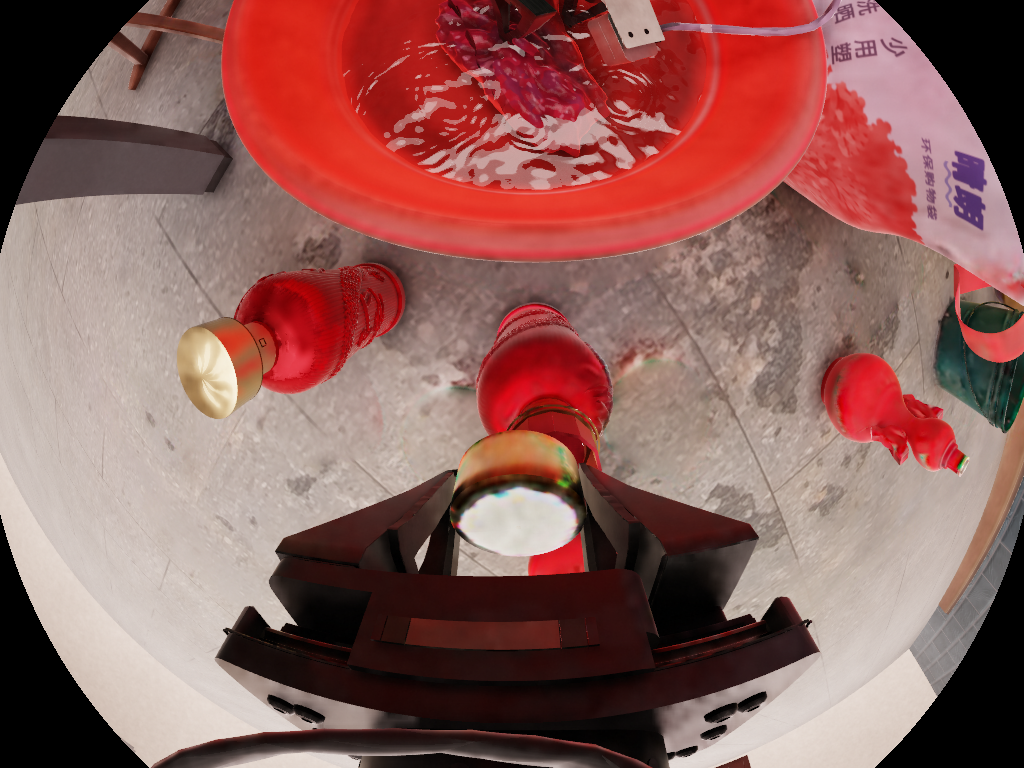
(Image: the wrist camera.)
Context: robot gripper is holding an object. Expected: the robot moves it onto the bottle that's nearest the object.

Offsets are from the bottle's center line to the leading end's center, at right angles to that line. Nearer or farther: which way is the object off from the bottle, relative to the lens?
Nearer
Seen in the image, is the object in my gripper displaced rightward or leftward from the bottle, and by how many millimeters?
Leftward, 14 mm
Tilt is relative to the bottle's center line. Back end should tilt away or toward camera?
toward
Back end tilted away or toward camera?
away
